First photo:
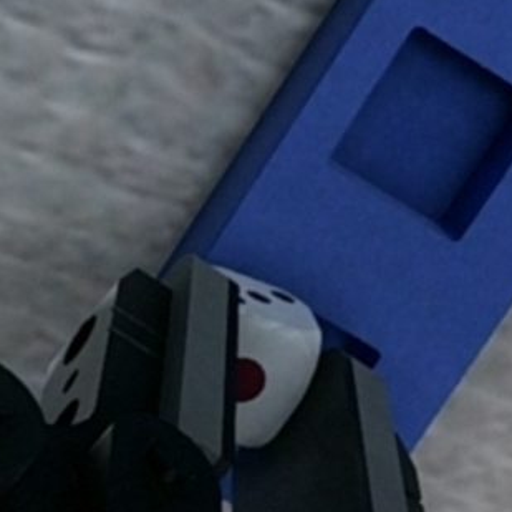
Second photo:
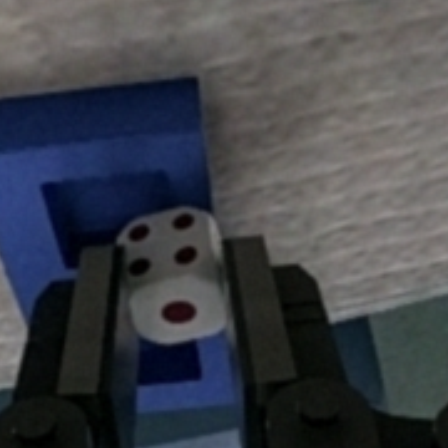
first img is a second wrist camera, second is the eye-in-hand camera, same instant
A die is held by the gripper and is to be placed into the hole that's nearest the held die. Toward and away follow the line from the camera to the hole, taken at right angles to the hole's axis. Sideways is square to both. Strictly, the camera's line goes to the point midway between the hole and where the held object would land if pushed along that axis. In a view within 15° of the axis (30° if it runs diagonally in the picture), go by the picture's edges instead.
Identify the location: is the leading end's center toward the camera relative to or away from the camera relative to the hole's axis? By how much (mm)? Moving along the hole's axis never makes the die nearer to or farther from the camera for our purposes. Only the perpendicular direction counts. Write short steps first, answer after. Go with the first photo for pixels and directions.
The first photo: leading end at [226, 331], hole at [273, 381]
The second photo: leading end at [174, 242], hole at [113, 222]
Let g be the gap along the axis, d the offset away from the first photo's camera, and s the offset to the right in the first photo
s ≈ -3.4 mm
In the first photo it looks -8.2 mm out along the axis: 0.42 g + 0.91 d + 0.02 s = -8.2
In the second photo it looks 3.0 mm out along the axis: 0.7 g - 0.31 d + 0.64 s = 3.0
Solving: g = 2.9 mm, d = -10.3 mm
So: 10.3 mm toward
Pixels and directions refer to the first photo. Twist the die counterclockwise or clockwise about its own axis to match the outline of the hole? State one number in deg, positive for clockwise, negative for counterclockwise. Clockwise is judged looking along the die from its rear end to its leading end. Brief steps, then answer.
Across its leading end, its midline runs from [169, 310] to [282, 351]
Matched to the hole, that would run from [174, 301] to [277, 360]
So it's rolled about 10° counterclockwise
So: 10
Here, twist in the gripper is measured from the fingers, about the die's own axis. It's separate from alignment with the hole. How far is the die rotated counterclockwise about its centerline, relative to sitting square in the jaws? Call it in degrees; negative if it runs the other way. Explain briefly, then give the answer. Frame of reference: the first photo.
Across its leading end, its midline runs from [169, 310] to [282, 351]
Square in the fingers, that would run from [176, 298] to [275, 362]
So it's rolled about 13° counterclockwise
So: 13
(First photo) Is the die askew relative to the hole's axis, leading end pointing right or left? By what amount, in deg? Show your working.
Leading end at [226, 331]
10 mm back along its center line: [235, 360]
If it were straight, that would be at [237, 360]
The difference has a component of 1.1 px left
At about 8.11 px/mm, that's 1.1 / 8.11 = 0.1 mm
Its rear end leans asin(0.1 / 10) = 1° that way, so its leading end points right
So: 1° right
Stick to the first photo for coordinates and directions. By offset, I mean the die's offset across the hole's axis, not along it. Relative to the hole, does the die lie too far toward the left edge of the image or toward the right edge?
It lies too far toward the left edge.
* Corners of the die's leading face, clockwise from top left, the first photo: [193, 255], [306, 296], [258, 404], [146, 365]
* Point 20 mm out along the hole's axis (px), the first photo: [300, 447]
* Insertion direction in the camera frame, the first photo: [-0.10, -0.20, 0.97]
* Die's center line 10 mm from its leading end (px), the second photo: [177, 284]
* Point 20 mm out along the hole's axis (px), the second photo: [110, 311]
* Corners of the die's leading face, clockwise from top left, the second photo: [115, 221], [206, 198], [230, 261], [145, 281]
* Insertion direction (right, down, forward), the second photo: [-0.08, -0.63, 0.77]
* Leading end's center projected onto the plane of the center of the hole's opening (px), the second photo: [173, 230]
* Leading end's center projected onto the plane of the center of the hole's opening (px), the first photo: [223, 323]
